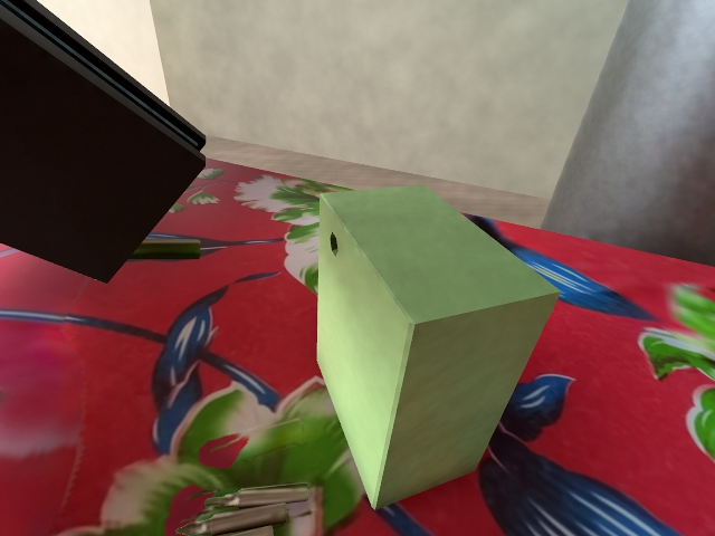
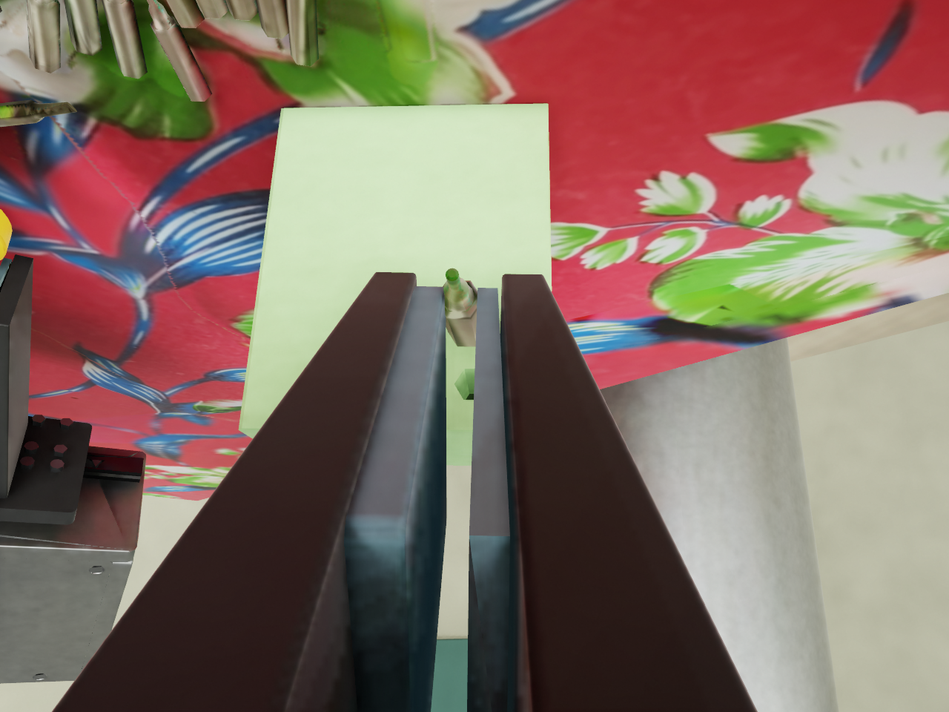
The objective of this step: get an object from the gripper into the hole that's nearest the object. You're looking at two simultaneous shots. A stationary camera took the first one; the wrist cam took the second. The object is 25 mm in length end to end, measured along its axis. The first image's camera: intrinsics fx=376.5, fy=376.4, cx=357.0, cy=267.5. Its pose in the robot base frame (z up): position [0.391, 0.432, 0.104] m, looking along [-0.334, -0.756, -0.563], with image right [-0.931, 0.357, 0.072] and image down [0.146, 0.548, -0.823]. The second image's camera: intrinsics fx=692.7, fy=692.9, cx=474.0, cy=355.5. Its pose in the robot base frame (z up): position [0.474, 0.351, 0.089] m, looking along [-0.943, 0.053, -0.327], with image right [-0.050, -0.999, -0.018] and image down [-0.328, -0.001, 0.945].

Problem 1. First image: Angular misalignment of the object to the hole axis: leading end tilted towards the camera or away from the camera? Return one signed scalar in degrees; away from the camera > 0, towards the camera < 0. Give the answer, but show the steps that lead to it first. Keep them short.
Leading end at [200, 249]
10 mm back along its center line: [147, 248]
If it were straight, that would be at [148, 255]
The difference has a component of 0.7 px towards the camera
At about 0.86 px/mm, that's 0.7 / 0.86 = 0.8 mm
Its rear end leans asin(0.8 / 10) = 5° that way, so its leading end points away from the camera
=> 5
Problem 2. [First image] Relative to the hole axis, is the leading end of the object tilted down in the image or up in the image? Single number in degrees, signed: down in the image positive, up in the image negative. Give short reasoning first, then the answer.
Leading end at [200, 249]
10 mm back along its center line: [147, 248]
If it were straight, that would be at [148, 255]
The difference has a component of 6.9 px up in the image
At about 4.85 px/mm, that's 6.9 / 4.85 = 1.4 mm
Its rear end leans asin(1.4 / 10) = 8° that way, so its leading end points down in the image
=> 8
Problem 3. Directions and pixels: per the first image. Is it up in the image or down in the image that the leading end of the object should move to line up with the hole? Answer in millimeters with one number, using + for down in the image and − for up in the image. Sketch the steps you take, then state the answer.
Leading end at [200, 249], hole at [333, 244]
Gap along the axis ≈ 30.4 mm
Pushed straight in, it lands at [333, 233]
Its miss has a component of 10.9 px up in the image
Scale that way ≈ 4.08 px/mm
Offset = 10.9 / 4.08 = 2.7 mm
=> 2.7
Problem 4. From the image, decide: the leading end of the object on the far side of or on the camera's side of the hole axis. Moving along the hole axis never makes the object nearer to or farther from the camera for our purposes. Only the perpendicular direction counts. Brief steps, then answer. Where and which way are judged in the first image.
The first image: leading end at [200, 249], hole at [333, 244]
The second image: leading end at [467, 332], hole at [473, 384]
Let g be the gap along the axis, d the offset away from the first image's camera, and s the offset downward in the first image
s ≈ -2.7 mm
In the first image it looks 28.9 mm out along the axis: 0.96 g + 0.28 d = 28.9
In the second image it looks 0.3 mm across the axis (right is positive): 0.93 d - 0.36 s = 0.3
Solving: g = 30.3 mm, d = -0.7 mm
=> camera's side
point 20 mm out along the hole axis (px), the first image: [250, 255]
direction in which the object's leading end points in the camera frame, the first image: [0.91, -0.01, 0.41]
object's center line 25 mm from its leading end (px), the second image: [451, 273]
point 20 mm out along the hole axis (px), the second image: [466, 342]
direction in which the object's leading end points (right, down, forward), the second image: [0.04, 0.17, 0.98]
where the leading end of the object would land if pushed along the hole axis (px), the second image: [478, 399]
